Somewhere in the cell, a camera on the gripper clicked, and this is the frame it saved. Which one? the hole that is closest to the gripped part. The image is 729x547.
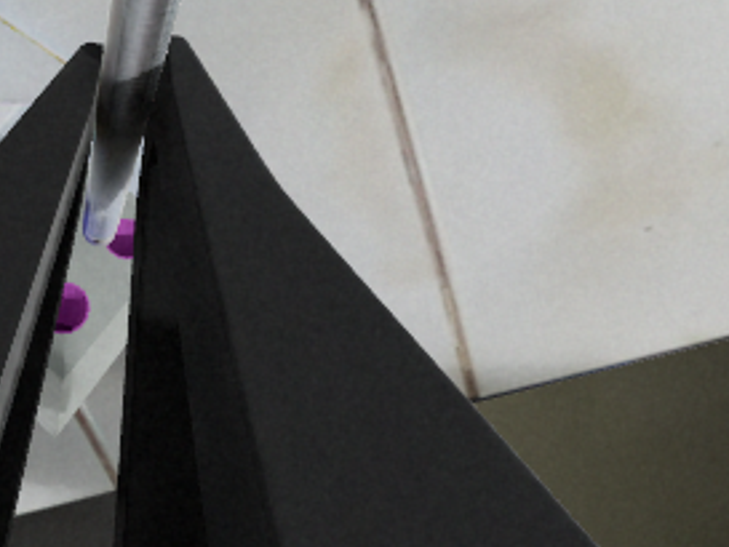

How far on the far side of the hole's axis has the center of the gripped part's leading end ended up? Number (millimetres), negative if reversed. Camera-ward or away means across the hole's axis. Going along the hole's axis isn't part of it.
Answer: 5.6
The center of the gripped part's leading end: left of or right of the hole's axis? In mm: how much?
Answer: Right, 5.8 mm
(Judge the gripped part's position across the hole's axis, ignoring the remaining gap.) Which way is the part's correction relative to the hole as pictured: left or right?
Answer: Left
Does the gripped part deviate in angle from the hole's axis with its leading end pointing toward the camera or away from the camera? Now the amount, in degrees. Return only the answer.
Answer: Away, 12°
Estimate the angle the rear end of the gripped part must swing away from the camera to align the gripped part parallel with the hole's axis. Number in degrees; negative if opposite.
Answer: 12
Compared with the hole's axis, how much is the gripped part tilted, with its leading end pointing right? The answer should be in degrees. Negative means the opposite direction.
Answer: 0
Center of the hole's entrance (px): (63, 306)
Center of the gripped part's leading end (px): (99, 230)
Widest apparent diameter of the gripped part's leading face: 34 px
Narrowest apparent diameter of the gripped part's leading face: 32 px
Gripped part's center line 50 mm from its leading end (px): (124, 102)
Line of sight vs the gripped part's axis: 21°
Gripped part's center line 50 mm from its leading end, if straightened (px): (130, 55)
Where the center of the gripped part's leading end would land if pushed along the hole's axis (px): (88, 289)
